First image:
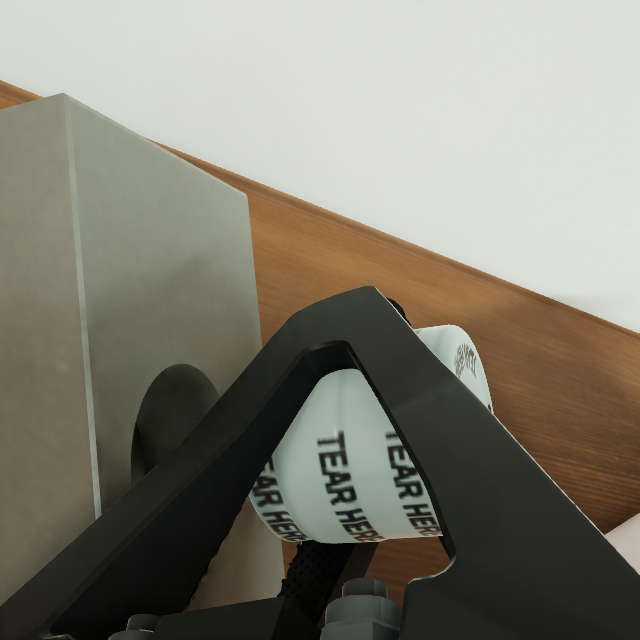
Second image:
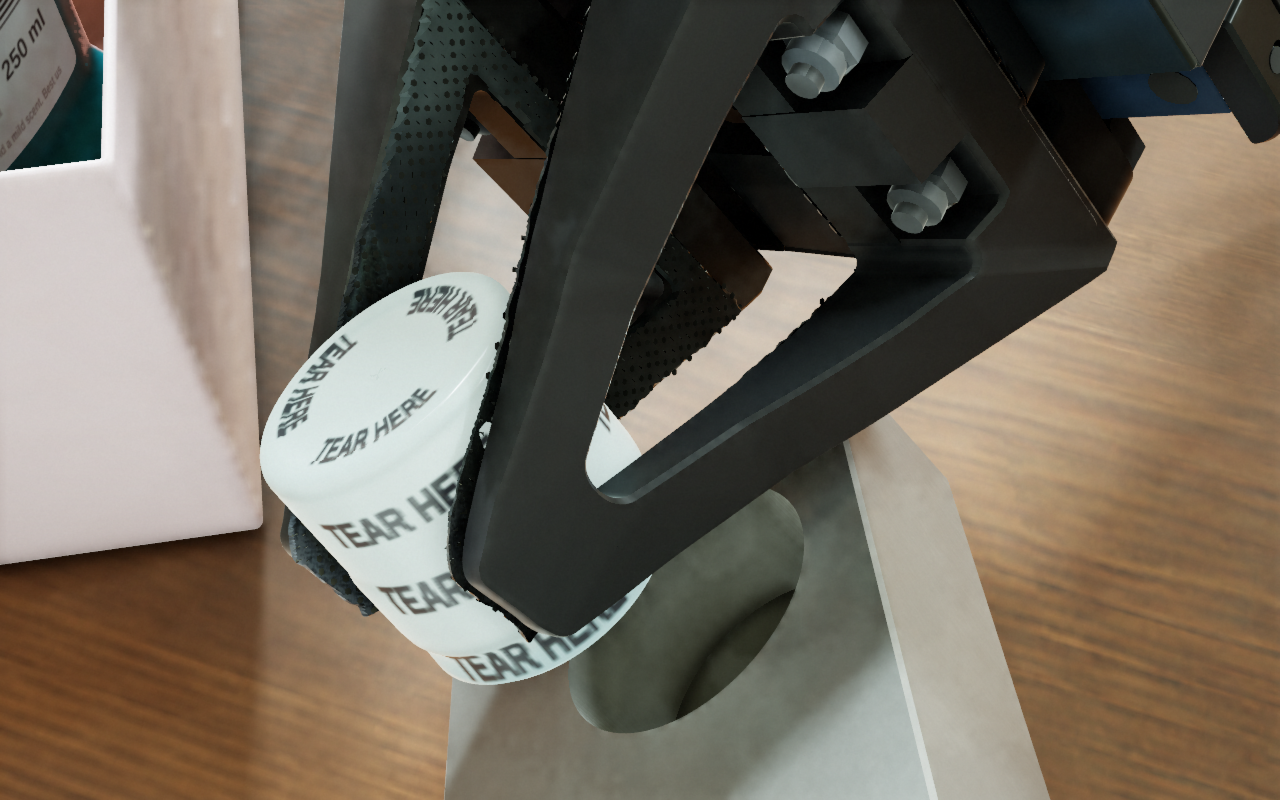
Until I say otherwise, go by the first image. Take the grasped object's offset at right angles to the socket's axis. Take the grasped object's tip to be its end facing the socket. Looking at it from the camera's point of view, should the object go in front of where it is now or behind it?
front

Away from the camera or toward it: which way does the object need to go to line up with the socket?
toward

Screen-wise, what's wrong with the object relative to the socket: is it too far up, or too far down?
It's too far up on the screen.

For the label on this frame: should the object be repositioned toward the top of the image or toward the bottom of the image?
Bottom

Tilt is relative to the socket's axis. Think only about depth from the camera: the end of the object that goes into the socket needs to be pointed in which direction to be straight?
Toward the camera

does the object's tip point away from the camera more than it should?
yes
